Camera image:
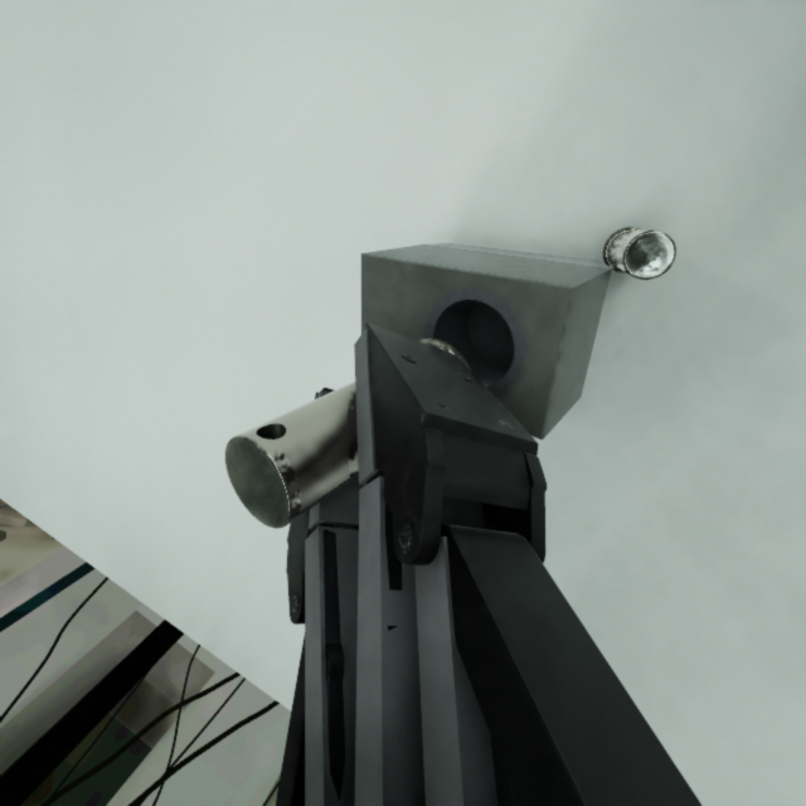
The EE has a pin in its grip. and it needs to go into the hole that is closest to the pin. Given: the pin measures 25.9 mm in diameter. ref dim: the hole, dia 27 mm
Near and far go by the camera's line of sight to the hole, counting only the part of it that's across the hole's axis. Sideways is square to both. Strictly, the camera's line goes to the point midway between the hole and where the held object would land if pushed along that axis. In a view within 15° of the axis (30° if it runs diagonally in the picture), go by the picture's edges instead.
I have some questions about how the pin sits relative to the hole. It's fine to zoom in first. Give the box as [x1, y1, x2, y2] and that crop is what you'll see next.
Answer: [300, 190, 700, 590]
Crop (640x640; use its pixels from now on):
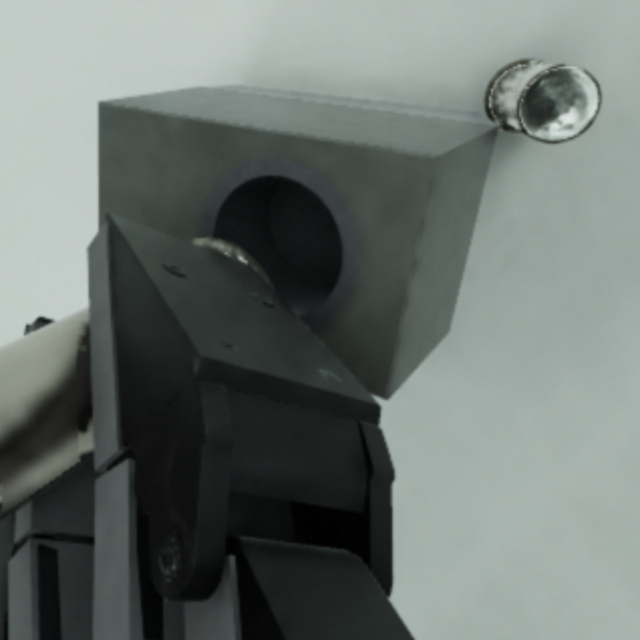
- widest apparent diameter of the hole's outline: 145 px
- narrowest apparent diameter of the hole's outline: 124 px
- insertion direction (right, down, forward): [0.59, -0.34, 0.73]
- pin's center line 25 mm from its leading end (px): (136, 352)

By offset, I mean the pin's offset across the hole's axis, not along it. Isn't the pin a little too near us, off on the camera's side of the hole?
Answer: No

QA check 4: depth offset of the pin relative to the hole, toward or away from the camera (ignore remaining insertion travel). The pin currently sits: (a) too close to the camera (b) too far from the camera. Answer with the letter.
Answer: b
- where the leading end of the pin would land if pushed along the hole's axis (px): (248, 288)
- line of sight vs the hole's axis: 32.2 degrees
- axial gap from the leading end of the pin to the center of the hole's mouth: 10 mm
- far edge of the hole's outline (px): (223, 277)
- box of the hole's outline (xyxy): [213, 176, 342, 317]
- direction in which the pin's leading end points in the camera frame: [0.60, -0.34, 0.73]
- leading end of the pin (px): (220, 304)
